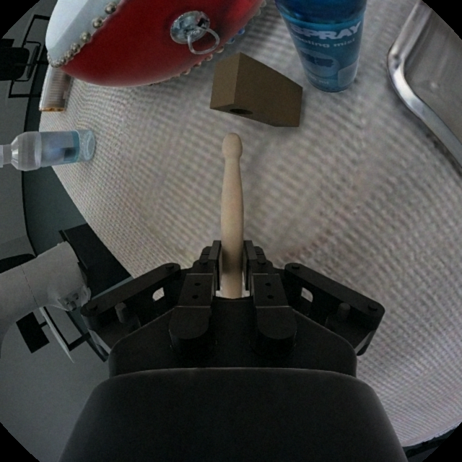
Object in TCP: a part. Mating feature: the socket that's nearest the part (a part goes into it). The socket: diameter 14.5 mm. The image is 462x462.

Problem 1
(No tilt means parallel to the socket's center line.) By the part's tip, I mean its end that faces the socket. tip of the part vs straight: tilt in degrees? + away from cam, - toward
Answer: +4.0°
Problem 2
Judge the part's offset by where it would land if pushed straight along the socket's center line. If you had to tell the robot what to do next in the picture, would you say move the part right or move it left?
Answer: I'd say move it right.
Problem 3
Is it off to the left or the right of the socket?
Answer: left
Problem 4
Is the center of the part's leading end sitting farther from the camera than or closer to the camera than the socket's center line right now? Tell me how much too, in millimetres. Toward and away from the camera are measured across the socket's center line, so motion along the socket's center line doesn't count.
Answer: Hard to tell from this view: probably between 6.0 mm farther and 18.0 mm farther. I'd look again from closer, or from another side.
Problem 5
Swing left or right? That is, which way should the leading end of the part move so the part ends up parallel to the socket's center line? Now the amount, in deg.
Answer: 6.5° right
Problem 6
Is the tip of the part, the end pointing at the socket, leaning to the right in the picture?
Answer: No
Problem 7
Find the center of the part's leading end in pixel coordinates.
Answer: (232, 132)
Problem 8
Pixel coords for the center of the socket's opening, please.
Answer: (241, 111)
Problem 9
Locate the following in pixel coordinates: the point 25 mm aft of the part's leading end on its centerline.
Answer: (232, 170)
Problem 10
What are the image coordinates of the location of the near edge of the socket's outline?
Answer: (241, 109)
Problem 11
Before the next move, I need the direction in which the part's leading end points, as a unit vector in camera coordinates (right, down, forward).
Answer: [0.00, -0.96, -0.28]
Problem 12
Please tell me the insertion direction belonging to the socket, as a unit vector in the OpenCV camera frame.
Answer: [0.11, -0.93, -0.35]
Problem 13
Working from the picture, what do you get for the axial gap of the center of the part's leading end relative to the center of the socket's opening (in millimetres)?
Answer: 13.3
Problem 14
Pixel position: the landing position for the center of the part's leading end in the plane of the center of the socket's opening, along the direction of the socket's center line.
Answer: (234, 113)
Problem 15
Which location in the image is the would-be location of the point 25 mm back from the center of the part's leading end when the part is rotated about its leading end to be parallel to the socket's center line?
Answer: (228, 169)
